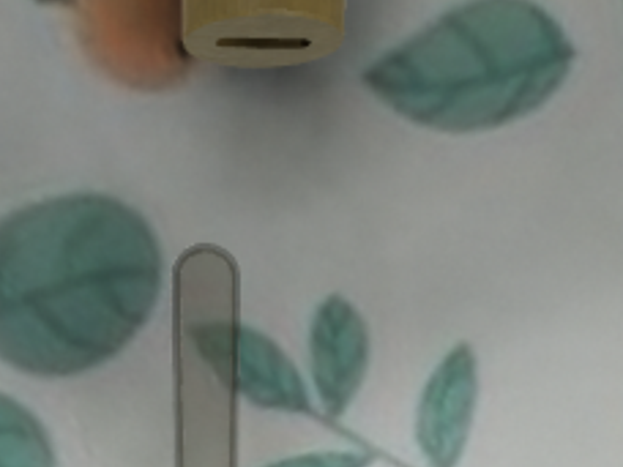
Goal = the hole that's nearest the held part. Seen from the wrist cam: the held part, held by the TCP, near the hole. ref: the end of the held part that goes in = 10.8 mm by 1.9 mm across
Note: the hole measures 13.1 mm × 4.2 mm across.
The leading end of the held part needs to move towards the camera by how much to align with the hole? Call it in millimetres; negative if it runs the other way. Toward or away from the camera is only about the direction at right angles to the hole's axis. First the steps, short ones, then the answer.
Leading end at (205, 242), hole at (263, 43)
Gap along the axis ≈ 26.5 mm
Pushed straight in, it lands at (205, 49)
Its miss has a component of 4.8 px farther from the camera
Scale that way ≈ 2.35 px/mm
Offset = 4.8 / 2.35 = 2.0 mm
Answer: 2.0
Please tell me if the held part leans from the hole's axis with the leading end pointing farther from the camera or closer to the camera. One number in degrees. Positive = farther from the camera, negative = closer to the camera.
-5
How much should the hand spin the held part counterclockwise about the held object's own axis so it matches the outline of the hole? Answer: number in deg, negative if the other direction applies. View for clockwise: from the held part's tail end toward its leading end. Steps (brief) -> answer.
Across its leading end, its midline runs from (180, 242) to (230, 243)
Matched to the hole, that would run from (179, 242) to (232, 243)
So it's rolled about 14° clockwise
Answer: 14
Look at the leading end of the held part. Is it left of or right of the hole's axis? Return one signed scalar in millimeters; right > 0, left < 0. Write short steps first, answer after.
Leading end at (205, 242), hole at (263, 43)
Gap along the axis ≈ 26.5 mm
Pushed straight in, it lands at (205, 49)
Its miss has a component of 58.0 px left
Scale that way ≈ 7.16 px/mm
Offset = 58.0 / 7.16 = 8.1 mm
Answer: -8.1
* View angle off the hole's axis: 73°
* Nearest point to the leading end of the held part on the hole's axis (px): (262, 240)
